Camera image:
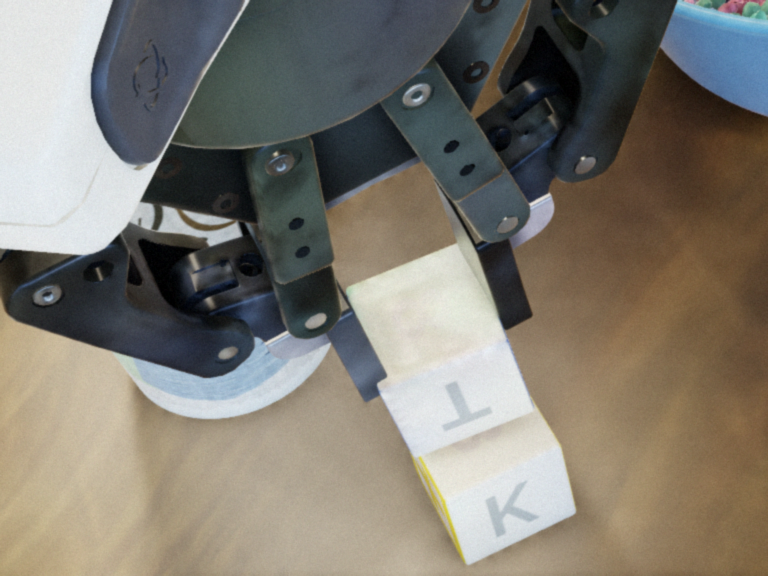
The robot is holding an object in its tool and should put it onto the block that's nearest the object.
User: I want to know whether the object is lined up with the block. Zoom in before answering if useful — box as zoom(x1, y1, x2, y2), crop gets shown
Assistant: zoom(320, 200, 650, 530)
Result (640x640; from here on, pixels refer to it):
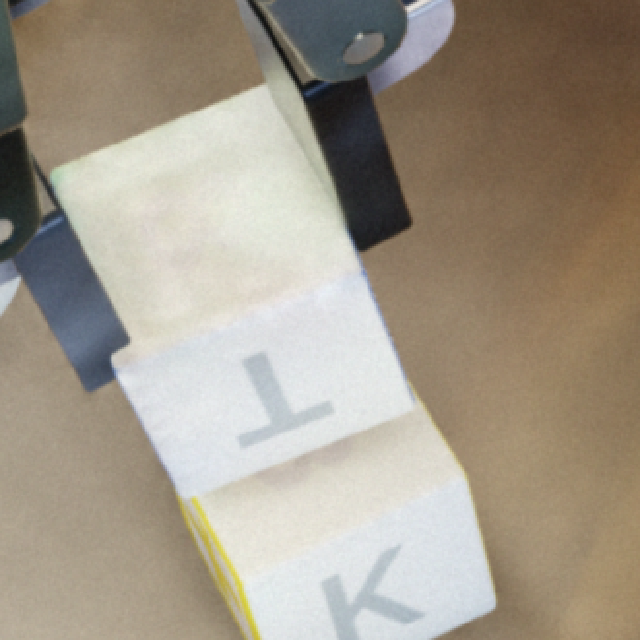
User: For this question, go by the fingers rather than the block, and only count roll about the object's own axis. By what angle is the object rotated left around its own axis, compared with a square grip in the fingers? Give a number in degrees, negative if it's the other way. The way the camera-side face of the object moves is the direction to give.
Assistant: 8
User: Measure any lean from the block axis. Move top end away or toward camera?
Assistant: away
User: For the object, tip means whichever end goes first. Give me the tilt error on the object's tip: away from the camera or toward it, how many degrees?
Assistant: Away from the camera, 6°
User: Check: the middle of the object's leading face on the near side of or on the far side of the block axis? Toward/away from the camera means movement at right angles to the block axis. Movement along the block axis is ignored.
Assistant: Far side
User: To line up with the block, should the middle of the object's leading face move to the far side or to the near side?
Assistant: Near side
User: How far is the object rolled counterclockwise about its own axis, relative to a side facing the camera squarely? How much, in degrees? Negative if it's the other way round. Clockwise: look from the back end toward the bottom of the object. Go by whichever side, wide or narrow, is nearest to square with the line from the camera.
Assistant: -4
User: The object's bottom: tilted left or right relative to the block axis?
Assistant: Right
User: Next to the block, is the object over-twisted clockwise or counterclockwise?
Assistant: clockwise
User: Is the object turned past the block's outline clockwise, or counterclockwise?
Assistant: clockwise
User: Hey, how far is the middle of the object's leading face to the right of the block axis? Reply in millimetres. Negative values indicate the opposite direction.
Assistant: -2
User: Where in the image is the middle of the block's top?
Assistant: (304, 441)
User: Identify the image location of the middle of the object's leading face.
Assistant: (264, 357)
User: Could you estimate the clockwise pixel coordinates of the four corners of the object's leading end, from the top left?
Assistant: (114, 306), (343, 214), (421, 411), (182, 505)
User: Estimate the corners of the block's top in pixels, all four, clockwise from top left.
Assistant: (143, 406), (364, 303), (471, 477), (240, 587)
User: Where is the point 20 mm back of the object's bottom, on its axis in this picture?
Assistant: (224, 272)
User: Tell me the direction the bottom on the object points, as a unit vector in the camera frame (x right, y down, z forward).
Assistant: [0.26, 0.53, 0.81]
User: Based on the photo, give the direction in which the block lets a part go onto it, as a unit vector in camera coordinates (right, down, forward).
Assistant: [0.21, 0.63, 0.75]
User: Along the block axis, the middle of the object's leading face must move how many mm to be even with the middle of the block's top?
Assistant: 4 mm
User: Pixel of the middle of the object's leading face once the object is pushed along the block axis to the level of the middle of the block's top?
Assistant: (270, 376)
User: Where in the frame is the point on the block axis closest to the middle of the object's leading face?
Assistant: (298, 423)
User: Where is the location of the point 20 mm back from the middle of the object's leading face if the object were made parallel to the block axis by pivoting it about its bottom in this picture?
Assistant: (233, 255)
